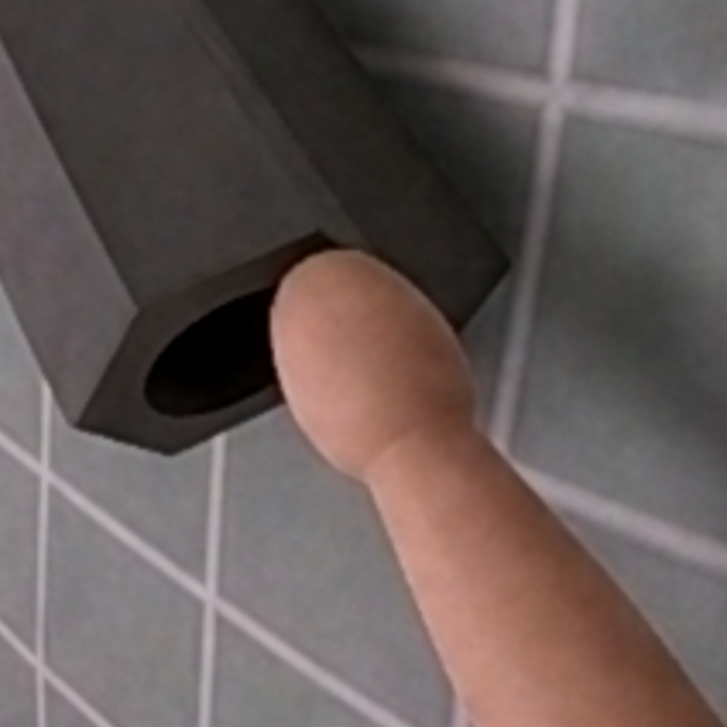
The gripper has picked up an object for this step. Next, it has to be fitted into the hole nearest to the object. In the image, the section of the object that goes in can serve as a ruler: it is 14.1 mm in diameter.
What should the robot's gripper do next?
Swing the object's tail end 3.0 degrees right, pivoting on its leading end. Shift the object 9.2 mm left and 8.1 mm farther from the camera. Then guide it straight in.
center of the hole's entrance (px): (237, 354)
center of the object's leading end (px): (312, 269)
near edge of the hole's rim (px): (207, 313)
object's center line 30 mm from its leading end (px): (502, 582)
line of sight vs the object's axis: 62.0 degrees
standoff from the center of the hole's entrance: 1.1 mm
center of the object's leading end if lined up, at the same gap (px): (243, 364)
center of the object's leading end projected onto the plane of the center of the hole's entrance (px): (305, 259)
